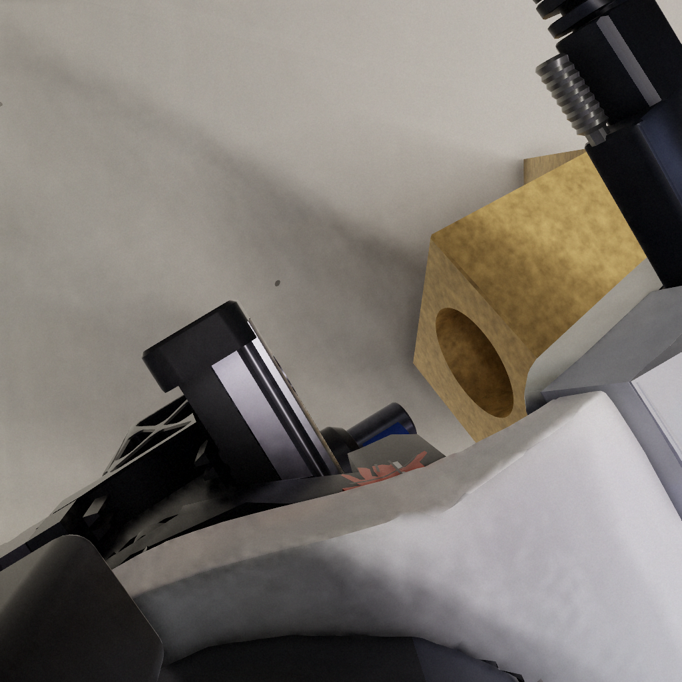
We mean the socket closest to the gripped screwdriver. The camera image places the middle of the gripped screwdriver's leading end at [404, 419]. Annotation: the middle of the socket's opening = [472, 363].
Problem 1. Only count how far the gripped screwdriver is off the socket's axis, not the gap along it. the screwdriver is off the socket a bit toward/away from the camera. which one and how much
away, 1.5 mm

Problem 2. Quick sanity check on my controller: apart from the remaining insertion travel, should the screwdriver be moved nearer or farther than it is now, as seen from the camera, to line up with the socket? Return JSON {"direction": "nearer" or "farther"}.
{"direction": "nearer"}

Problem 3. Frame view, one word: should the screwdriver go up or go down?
up

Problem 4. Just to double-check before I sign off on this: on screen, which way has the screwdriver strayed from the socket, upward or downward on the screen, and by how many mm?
Downward, 3.2 mm
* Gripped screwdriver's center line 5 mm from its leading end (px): [387, 430]
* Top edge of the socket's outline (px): [439, 310]
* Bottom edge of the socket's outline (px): [506, 417]
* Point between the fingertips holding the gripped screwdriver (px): [264, 495]
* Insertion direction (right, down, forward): [0.84, -0.47, 0.26]
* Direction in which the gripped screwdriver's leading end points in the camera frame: [0.84, -0.48, 0.27]
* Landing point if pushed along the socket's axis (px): [477, 375]
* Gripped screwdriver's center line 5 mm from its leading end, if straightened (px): [387, 430]
